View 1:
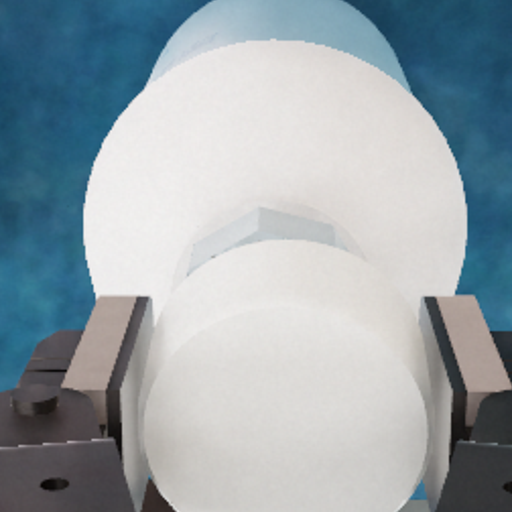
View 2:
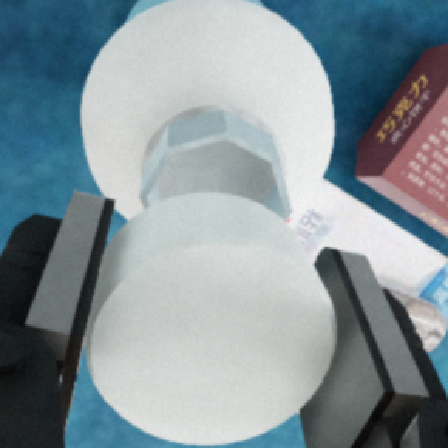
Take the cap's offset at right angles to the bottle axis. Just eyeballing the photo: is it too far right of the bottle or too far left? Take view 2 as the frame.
It's too far left.

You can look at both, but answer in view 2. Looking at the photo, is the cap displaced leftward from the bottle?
Yes

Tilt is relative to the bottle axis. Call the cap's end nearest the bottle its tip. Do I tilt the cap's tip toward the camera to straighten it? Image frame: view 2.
Yes.

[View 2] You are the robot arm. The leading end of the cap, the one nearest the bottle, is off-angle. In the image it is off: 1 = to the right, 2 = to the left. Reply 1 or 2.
2

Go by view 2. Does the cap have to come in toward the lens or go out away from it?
in

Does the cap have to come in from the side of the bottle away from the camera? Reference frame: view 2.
Yes
